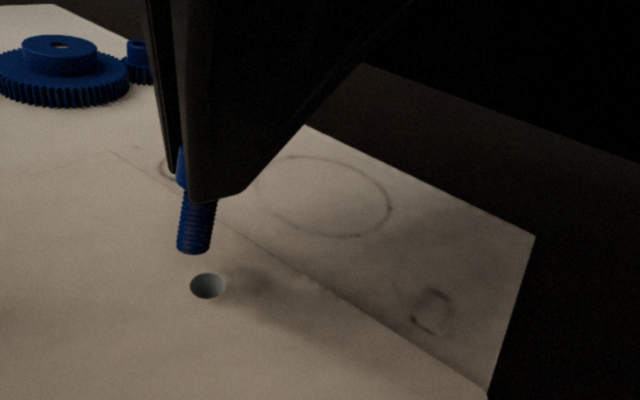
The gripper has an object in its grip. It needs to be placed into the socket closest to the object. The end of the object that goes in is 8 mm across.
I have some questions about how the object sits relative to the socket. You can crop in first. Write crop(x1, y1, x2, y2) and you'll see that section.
crop(110, 160, 250, 300)
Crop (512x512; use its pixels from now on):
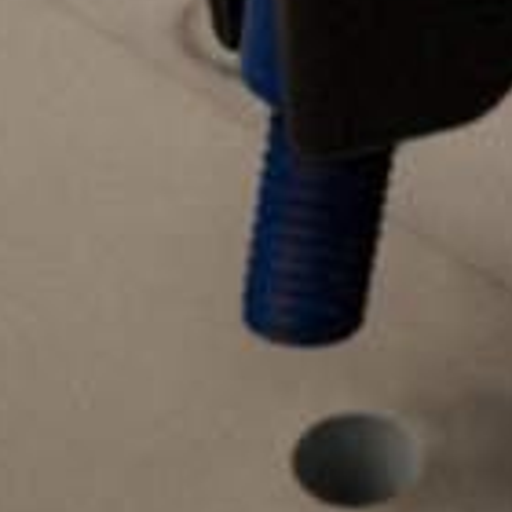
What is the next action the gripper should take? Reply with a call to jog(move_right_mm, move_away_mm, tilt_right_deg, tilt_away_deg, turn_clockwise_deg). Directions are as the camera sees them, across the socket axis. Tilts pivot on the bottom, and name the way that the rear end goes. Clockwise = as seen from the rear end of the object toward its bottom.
jog(4.3, 1.0, -6, -12, 0)
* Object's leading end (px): (302, 316)
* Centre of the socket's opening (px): (358, 457)
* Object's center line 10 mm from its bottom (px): (324, 185)
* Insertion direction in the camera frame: [-0.20, 0.80, 0.56]
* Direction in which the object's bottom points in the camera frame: [-0.26, 0.90, 0.36]
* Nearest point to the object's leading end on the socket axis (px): (368, 307)
